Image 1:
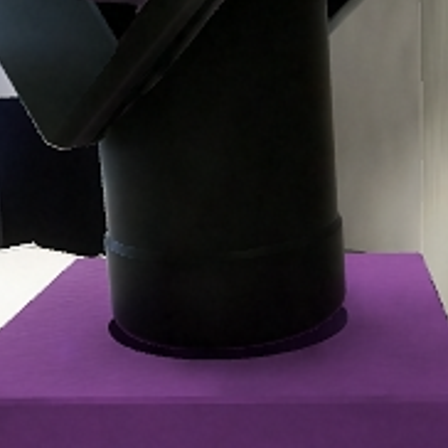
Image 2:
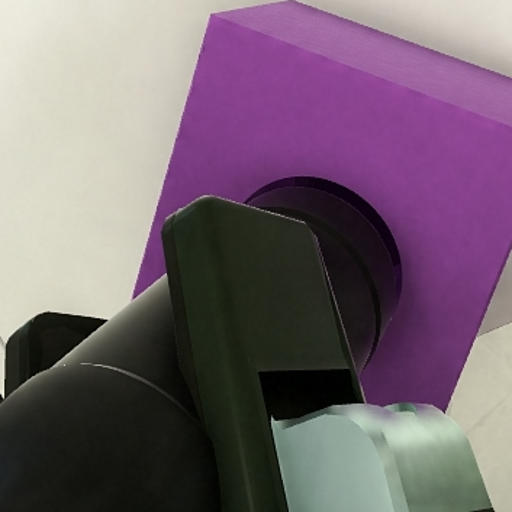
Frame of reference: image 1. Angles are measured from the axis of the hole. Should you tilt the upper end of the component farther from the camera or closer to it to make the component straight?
farther
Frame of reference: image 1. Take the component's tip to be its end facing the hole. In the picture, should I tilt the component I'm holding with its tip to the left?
Yes
